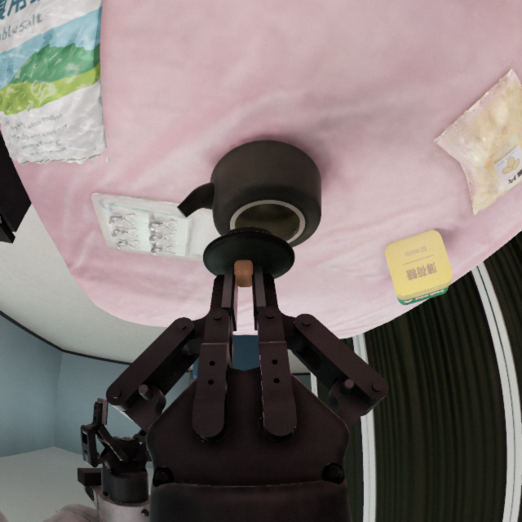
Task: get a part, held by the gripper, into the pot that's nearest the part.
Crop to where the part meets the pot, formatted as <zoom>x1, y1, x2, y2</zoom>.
<zoom>140, 150, 320, 330</zoom>
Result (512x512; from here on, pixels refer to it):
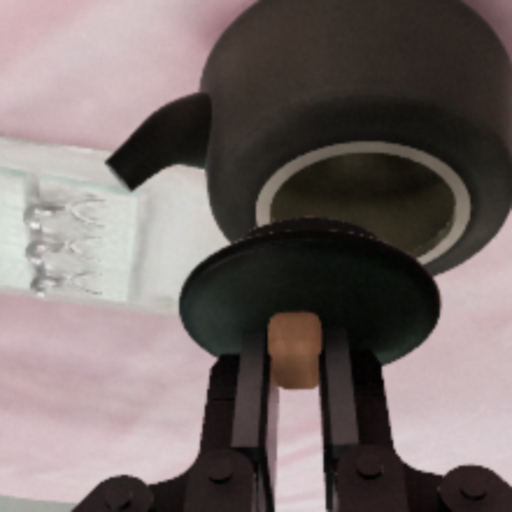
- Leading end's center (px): [309, 272]
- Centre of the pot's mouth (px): [363, 217]
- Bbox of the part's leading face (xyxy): [222, 216, 397, 318]
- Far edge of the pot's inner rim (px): [362, 271]
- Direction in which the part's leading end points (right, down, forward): [-0.03, -0.85, 0.53]
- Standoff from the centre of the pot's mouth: 25.4 mm
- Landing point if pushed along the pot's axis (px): [310, 192]

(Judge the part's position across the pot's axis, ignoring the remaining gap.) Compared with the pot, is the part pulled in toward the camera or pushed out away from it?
Pulled in

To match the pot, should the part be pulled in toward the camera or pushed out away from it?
Pushed out

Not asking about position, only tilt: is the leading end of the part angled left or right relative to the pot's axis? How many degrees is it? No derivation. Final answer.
0.6 deg left
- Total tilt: 0.8 deg
